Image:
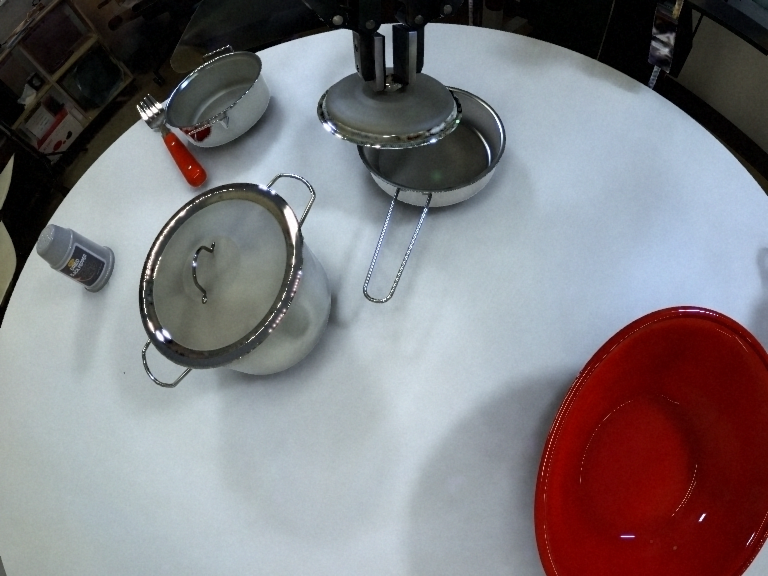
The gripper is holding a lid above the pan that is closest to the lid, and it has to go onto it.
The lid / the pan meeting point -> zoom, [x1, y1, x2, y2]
[180, 0, 580, 400]
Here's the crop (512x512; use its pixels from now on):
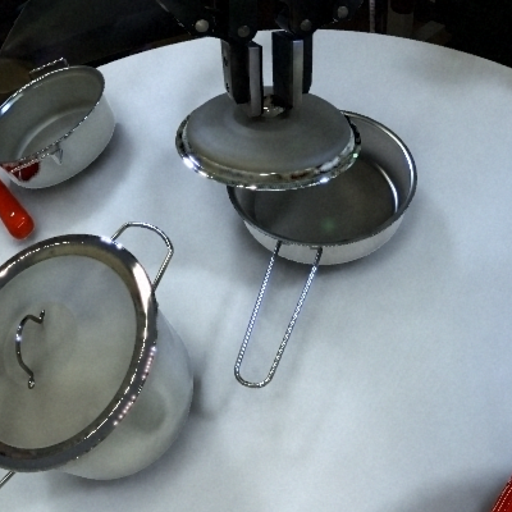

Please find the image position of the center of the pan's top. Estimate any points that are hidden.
[320, 168]

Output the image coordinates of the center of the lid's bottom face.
[268, 133]

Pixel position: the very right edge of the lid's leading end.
[359, 135]

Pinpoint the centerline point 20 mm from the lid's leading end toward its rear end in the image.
[269, 100]

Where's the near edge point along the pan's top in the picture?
[333, 246]

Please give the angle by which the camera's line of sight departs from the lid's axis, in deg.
57 degrees

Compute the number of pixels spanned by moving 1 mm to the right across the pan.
1.9

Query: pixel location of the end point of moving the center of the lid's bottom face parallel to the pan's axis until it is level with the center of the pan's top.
[271, 150]

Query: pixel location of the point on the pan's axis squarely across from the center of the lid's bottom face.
[319, 150]

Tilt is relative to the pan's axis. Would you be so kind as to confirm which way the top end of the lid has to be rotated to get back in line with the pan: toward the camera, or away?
Toward

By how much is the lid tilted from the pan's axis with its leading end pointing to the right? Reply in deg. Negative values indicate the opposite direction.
-9

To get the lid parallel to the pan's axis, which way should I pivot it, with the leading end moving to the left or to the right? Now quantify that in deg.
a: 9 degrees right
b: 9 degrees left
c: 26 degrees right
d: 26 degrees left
a

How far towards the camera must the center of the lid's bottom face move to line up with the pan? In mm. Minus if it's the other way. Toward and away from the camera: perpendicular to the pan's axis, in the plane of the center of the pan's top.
+18

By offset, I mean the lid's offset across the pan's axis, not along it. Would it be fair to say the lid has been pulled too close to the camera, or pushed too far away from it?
pushed
